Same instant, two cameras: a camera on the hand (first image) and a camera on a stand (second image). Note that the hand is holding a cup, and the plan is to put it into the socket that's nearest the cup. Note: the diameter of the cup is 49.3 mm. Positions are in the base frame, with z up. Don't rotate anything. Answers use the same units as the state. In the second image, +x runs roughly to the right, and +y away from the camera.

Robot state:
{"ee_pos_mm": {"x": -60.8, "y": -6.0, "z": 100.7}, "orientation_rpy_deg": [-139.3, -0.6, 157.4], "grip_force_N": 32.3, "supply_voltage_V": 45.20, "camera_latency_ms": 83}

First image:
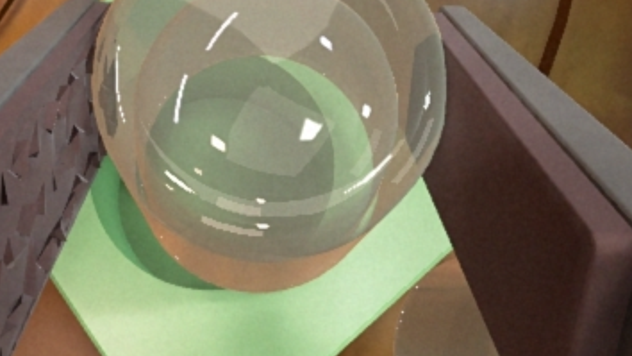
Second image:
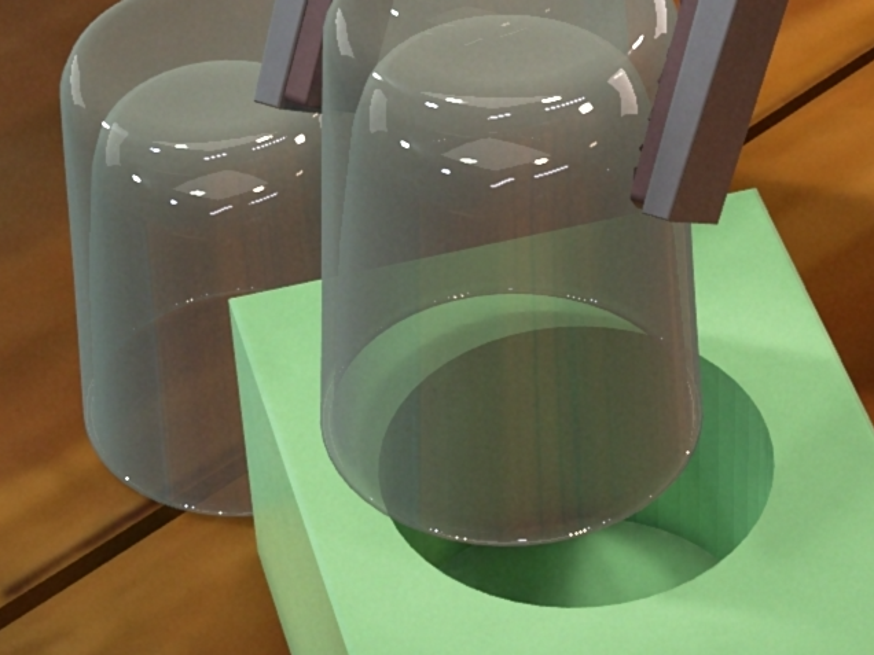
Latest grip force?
32.3 N
